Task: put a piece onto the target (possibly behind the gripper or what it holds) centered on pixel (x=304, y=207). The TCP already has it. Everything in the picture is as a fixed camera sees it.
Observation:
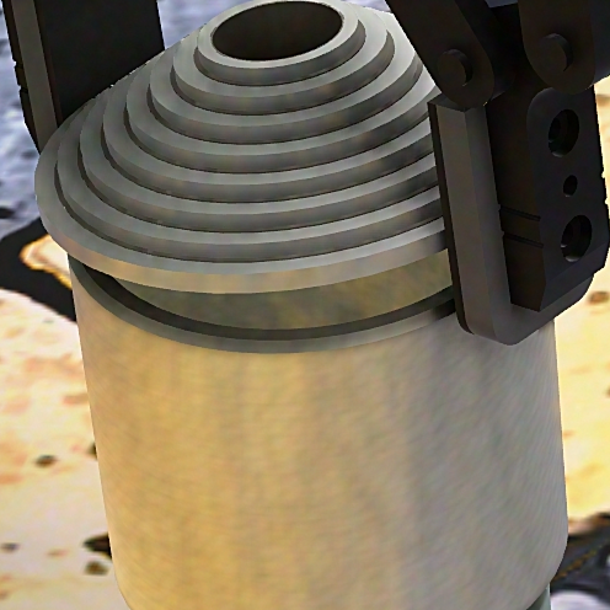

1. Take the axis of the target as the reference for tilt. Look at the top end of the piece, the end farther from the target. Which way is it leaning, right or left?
Left

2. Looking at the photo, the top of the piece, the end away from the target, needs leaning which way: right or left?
right

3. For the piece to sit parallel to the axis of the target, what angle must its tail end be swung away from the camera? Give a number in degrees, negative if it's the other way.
-5

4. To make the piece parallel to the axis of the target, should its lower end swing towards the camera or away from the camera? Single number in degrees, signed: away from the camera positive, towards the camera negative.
5

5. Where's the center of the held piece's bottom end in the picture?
(298, 162)

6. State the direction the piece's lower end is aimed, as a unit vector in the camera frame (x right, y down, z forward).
[0.15, 0.84, 0.52]

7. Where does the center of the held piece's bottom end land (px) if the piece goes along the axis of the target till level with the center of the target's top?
(303, 206)
